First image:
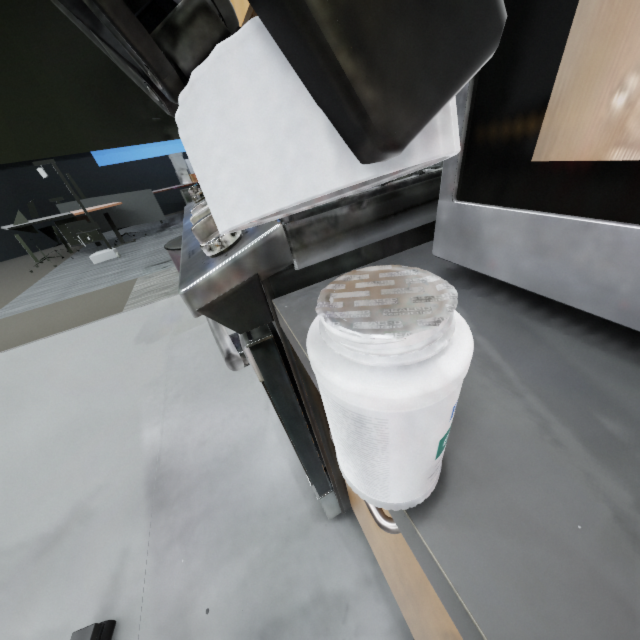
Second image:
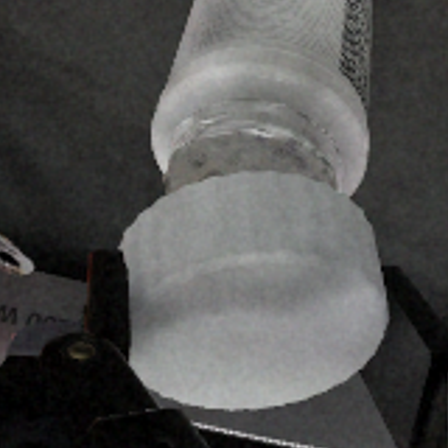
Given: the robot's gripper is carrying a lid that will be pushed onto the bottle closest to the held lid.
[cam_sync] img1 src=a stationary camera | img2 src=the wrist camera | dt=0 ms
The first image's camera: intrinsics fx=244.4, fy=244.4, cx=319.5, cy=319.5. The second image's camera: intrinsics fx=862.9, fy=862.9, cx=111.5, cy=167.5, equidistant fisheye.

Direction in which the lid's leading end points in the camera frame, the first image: [0.29, 0.87, 0.39]
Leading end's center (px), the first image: [330, 198]
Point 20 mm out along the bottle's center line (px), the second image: [235, 263]
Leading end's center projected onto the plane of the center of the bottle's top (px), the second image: [265, 161]
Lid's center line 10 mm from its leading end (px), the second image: [250, 304]

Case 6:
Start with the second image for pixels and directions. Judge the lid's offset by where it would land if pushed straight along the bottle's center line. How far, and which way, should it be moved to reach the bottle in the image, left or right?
2.1 mm left

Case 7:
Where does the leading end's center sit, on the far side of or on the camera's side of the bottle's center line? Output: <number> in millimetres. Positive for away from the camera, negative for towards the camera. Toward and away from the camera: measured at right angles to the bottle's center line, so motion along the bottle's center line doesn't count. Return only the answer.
-11.8

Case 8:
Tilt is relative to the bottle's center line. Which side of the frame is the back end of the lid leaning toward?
Right

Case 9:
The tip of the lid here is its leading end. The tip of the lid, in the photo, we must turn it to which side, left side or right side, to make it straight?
right
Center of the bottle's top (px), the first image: [381, 293]
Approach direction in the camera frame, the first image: [0.16, 0.80, 0.58]
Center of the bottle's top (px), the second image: [249, 195]
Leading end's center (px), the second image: [245, 263]
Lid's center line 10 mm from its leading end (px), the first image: [317, 148]
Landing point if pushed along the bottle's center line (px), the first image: [344, 304]

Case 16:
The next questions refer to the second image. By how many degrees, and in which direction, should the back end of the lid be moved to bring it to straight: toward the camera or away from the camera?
2°, away from the camera

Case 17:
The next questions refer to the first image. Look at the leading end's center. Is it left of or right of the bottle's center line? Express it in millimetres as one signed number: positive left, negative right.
11.2

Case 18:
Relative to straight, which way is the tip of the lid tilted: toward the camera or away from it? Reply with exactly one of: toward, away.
toward
